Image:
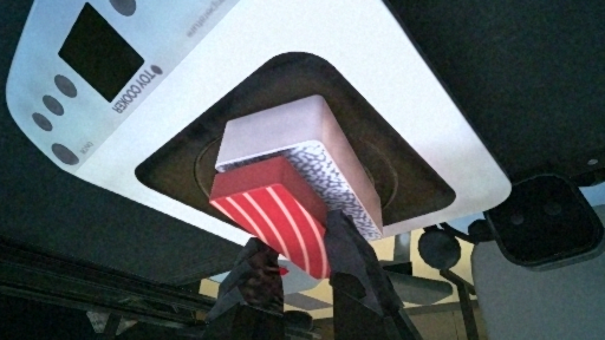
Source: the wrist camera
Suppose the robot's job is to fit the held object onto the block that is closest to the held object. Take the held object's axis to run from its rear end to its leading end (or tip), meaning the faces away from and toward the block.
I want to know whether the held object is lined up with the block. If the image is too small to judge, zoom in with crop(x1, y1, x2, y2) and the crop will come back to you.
crop(90, 0, 430, 340)
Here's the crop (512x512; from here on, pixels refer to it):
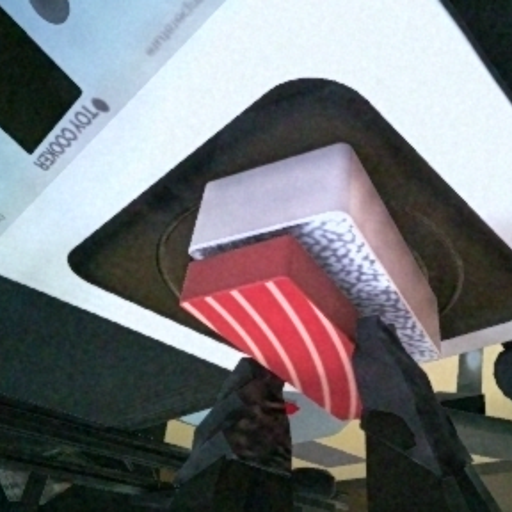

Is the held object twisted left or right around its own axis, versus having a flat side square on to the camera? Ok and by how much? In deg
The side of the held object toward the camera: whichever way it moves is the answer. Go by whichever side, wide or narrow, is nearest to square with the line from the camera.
left, 28°

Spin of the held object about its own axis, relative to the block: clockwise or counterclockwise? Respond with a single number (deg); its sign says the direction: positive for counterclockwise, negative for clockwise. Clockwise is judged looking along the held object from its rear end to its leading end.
1

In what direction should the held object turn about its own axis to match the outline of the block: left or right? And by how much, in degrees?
right, 1°

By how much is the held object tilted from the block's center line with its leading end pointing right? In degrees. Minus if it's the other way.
-1

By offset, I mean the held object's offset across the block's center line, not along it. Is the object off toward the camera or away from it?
away

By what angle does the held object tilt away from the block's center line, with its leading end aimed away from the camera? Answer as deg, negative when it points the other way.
1

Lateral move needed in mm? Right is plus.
2 mm
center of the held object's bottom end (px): x=322, y=329
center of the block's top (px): x=333, y=314
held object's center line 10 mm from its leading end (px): x=320, y=367
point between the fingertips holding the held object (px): x=315, y=332
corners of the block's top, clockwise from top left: x=181, y=251, x=344, y=207, x=445, y=361, x=326, y=376
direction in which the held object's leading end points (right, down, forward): [0.05, -0.81, 0.59]
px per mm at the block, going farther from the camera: 1.9
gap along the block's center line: 3 mm
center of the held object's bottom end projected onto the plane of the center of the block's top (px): x=323, y=318
